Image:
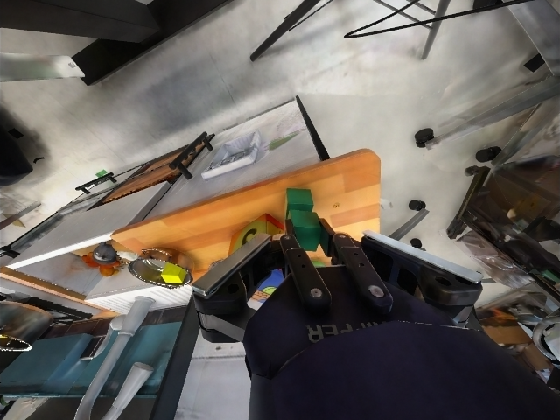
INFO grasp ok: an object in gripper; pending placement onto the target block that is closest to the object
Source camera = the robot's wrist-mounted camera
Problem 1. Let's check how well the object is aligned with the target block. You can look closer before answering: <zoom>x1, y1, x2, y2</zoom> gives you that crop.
<zoom>250, 170, 350, 270</zoom>
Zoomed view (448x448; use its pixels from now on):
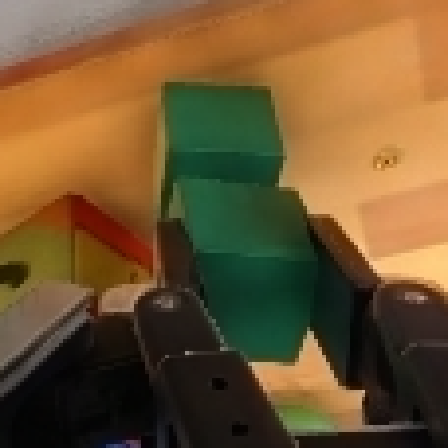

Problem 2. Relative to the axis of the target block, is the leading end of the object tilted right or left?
left
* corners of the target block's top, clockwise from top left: (166, 148), (287, 154), (264, 237), (155, 232)
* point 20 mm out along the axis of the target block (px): (225, 253)

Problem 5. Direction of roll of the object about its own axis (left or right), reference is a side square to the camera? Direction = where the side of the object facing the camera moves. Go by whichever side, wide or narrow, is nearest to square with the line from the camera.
right
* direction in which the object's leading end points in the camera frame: [-0.08, -0.52, 0.85]
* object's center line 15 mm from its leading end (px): (235, 270)

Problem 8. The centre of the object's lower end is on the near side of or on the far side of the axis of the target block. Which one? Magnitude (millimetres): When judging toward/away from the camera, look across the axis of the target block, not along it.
0.0 mm
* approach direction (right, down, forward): [0.00, -0.67, 0.74]
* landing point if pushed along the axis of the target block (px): (218, 195)
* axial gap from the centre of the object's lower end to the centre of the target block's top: 13.2 mm
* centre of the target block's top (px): (218, 195)

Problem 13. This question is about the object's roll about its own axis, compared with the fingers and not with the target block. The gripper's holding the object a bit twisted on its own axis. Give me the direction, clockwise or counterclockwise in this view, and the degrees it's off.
Clockwise, 10°

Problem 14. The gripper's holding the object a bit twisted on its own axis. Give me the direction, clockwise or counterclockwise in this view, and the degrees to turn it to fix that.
Counterclockwise, 10°
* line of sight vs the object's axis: 37°

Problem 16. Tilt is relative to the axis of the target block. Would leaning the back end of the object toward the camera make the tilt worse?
Yes

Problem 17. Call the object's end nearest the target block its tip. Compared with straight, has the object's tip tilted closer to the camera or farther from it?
Farther from the camera.
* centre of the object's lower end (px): (223, 232)

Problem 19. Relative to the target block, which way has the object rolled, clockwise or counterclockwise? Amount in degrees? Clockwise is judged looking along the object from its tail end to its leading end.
6° clockwise
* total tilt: 12°
